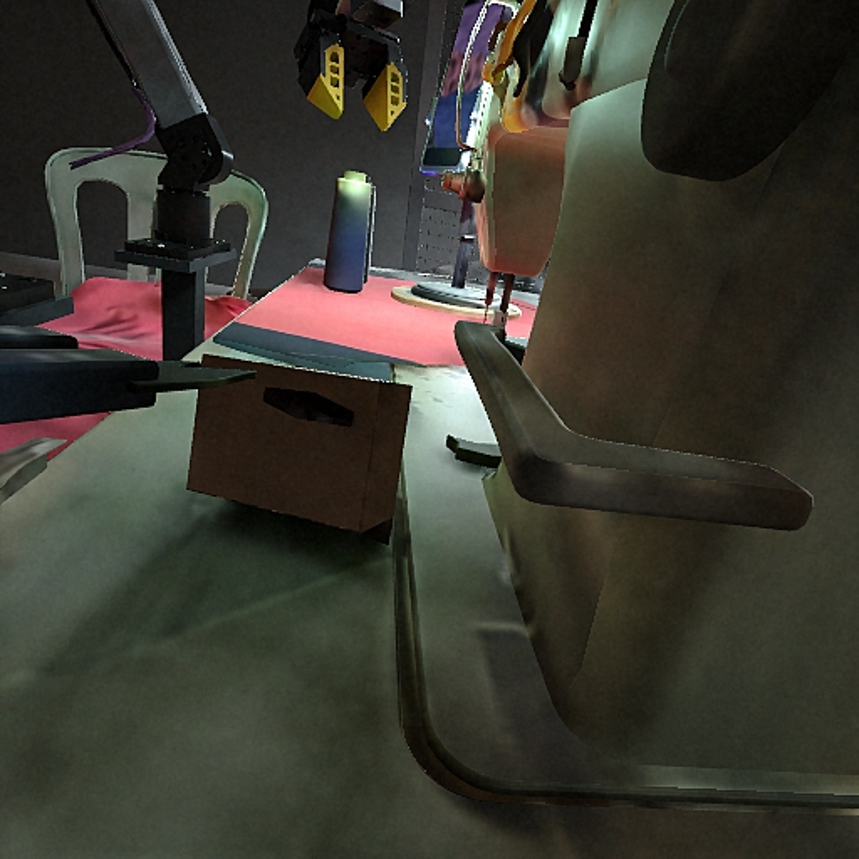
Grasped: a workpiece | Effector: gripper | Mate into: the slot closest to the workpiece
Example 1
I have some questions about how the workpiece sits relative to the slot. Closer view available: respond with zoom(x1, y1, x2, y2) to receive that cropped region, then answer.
zoom(0, 120, 460, 580)
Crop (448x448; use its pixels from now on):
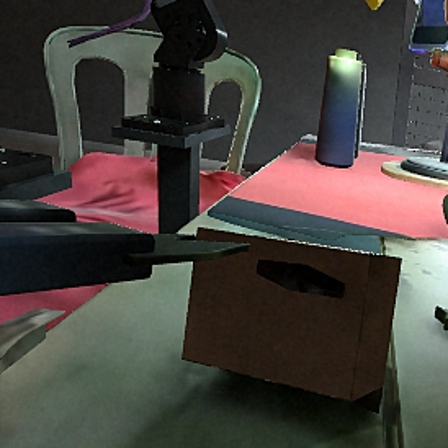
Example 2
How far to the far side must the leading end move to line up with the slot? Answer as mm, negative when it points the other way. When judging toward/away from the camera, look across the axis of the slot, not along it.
-1
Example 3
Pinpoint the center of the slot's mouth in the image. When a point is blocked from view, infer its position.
[299, 277]
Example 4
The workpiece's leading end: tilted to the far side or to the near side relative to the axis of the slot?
Near side
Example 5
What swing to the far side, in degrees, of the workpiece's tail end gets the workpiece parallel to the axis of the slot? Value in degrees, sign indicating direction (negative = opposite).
-2.9
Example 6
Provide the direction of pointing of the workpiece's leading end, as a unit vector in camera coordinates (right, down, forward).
[0.36, -0.14, 0.92]
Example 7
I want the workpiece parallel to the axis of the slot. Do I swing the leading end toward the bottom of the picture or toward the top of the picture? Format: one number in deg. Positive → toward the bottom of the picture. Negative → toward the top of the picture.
6.4
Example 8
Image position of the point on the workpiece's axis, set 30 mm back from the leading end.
[94, 248]
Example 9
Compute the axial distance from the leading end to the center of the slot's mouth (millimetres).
30 mm
